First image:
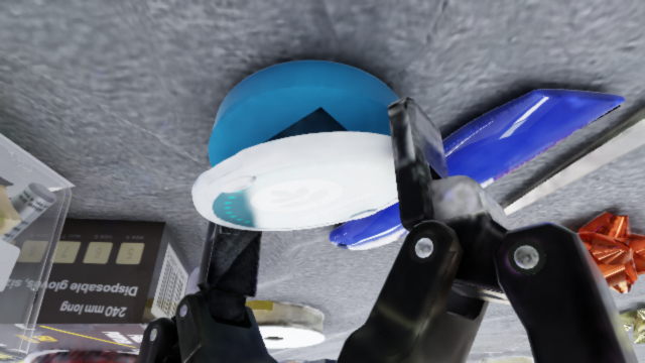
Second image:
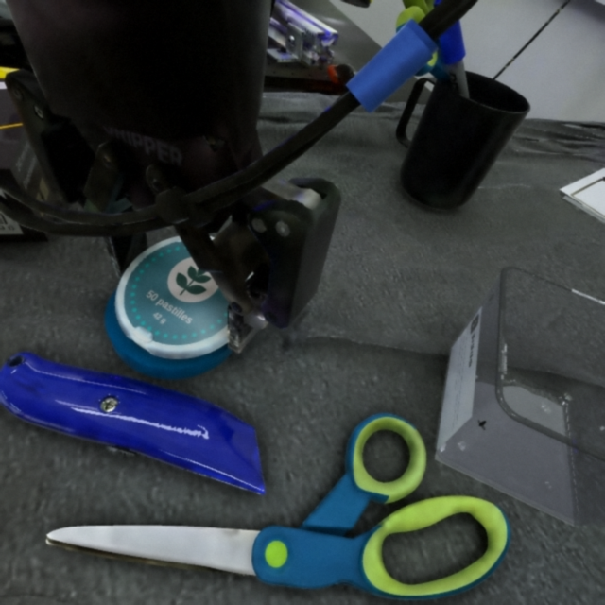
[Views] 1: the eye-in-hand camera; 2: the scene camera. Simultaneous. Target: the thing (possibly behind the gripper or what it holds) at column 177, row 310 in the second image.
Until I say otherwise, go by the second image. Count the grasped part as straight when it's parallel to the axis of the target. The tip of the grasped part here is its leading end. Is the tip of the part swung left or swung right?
It's swung right.

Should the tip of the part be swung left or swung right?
It should be swung left.

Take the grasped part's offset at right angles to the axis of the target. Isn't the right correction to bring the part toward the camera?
Yes

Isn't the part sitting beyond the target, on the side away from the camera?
Yes

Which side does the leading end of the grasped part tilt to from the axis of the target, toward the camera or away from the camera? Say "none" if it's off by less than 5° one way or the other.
away

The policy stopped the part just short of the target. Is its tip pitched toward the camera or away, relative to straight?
Its tip is pitched away from the camera.
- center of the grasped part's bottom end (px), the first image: (310, 187)
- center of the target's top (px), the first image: (312, 166)
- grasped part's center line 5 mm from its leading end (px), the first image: (312, 200)
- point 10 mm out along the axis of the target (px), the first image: (312, 188)
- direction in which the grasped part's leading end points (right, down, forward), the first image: [-0.15, -0.92, 0.36]
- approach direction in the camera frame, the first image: [0.00, -0.82, 0.58]
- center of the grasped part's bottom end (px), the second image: (187, 293)
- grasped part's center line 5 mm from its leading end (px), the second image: (185, 289)
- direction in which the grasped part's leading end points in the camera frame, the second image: [-0.02, 0.45, 0.89]
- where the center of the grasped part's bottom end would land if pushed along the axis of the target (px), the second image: (188, 308)
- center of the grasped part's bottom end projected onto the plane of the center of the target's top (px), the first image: (311, 156)
